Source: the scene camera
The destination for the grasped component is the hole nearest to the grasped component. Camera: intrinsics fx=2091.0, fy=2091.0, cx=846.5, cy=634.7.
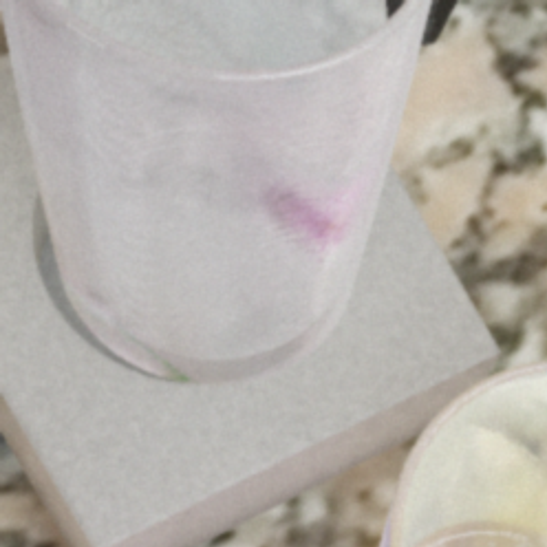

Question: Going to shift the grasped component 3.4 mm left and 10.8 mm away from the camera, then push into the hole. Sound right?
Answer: Not yet. Swing the grasped component's top 2.3° right and 9.7° towards the camera, pivoting on its leading end. Then make that move, and guide it straight in.

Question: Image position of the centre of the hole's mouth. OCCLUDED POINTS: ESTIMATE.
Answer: x=193, y=238

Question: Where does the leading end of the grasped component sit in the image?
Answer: x=208, y=262

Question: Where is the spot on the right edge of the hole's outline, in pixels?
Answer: x=346, y=262

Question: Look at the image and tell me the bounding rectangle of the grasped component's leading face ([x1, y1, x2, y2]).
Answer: [60, 141, 350, 388]

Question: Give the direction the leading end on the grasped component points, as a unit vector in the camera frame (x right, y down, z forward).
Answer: [-0.29, 0.33, 0.90]

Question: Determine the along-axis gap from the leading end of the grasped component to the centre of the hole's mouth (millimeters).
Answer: 17.8

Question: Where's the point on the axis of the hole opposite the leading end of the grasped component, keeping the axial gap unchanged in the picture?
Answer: x=196, y=207

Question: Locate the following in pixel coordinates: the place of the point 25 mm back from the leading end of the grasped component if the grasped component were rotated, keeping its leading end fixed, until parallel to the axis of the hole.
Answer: x=213, y=217

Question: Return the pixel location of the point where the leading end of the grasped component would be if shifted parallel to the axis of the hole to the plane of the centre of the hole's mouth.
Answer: x=204, y=291

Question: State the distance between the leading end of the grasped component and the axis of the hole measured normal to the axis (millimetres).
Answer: 11.3
